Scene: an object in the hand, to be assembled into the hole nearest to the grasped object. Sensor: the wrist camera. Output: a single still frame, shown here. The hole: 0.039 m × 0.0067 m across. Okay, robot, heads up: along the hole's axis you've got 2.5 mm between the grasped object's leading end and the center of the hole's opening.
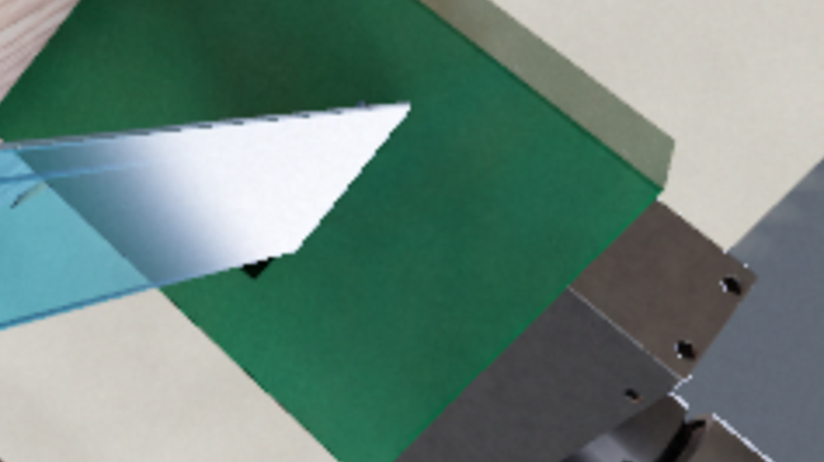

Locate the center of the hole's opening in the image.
(307, 191)
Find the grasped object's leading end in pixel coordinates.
(350, 177)
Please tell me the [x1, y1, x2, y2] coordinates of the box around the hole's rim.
[224, 98, 394, 281]
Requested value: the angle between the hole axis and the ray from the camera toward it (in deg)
18°
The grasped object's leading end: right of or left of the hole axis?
right
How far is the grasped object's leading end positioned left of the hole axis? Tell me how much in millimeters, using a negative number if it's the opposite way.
-7.9
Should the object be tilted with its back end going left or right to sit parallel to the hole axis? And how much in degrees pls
right, 8°
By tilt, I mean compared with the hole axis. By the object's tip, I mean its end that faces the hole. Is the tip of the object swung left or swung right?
It's swung right.
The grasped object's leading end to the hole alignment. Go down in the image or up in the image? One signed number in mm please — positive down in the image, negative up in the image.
4.0
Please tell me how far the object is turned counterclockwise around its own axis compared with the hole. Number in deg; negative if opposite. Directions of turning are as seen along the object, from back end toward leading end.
3
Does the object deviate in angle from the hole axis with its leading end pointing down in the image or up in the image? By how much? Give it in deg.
down, 6°
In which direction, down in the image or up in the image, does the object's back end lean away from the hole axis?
up
